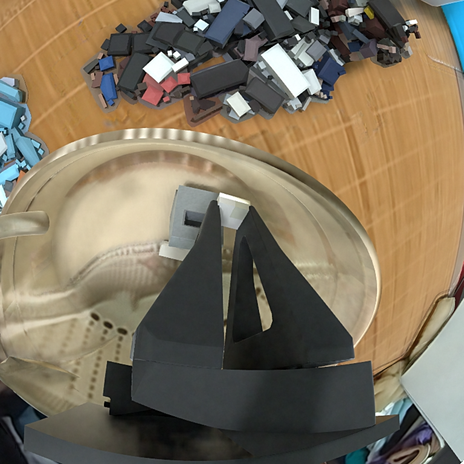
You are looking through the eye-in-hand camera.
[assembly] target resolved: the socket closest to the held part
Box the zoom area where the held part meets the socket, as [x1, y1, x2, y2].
[140, 190, 260, 310]
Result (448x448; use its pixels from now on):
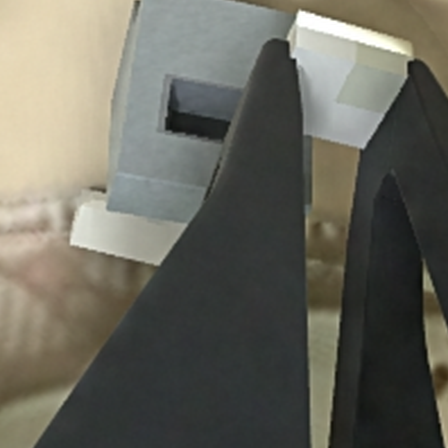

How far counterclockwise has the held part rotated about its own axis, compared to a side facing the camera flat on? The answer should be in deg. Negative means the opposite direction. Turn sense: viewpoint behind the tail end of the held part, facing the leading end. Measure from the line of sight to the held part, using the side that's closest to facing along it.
+18

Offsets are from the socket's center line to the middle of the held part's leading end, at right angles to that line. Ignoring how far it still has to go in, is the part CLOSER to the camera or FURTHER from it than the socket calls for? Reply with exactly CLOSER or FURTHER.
CLOSER

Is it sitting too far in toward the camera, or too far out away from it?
Too far in toward the camera

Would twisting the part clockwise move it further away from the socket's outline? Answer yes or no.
Yes

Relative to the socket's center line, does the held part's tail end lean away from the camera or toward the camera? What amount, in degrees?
away, 5°

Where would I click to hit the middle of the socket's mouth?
(226, 114)

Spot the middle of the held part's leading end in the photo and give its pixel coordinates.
(316, 118)

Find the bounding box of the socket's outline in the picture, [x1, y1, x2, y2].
[164, 77, 283, 152]

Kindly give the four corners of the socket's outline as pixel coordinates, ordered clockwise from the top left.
(171, 77), (283, 99), (281, 152), (164, 130)

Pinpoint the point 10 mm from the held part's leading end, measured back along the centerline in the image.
(341, 71)

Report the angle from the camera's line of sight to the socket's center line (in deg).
36°

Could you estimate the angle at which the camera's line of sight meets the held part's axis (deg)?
43°

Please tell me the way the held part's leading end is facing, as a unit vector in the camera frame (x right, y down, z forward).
[-0.34, 0.57, 0.75]

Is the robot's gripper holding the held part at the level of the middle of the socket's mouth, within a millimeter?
no

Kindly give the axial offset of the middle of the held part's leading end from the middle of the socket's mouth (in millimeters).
21.9 mm

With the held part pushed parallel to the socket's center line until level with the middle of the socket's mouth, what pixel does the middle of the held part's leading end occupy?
(270, 194)
